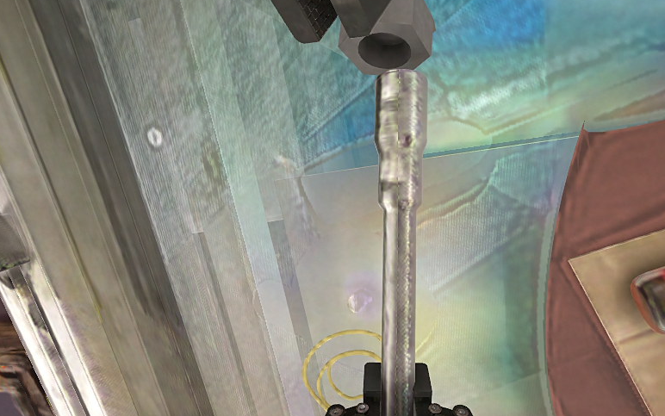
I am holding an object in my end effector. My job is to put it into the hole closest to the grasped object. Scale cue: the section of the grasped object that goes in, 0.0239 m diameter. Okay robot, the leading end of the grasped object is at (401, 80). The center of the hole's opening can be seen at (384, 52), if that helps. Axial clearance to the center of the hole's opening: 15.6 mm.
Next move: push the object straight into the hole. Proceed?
Not yet. Swing the object's tail end 4° left and 8° closer to the camera, pivoting on its leading end. Shift the object 9 mm left and 2 mm farther from the camera. Then slide it straight in.
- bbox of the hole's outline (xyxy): [357, 32, 411, 68]
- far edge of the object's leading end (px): (399, 92)
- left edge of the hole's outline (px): (357, 49)
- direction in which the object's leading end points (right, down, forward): [0.01, -1.00, 0.06]
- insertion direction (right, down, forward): [0.09, -0.98, 0.19]
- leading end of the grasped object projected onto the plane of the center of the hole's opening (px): (403, 50)
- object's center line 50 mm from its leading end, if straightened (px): (392, 185)
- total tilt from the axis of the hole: 9°
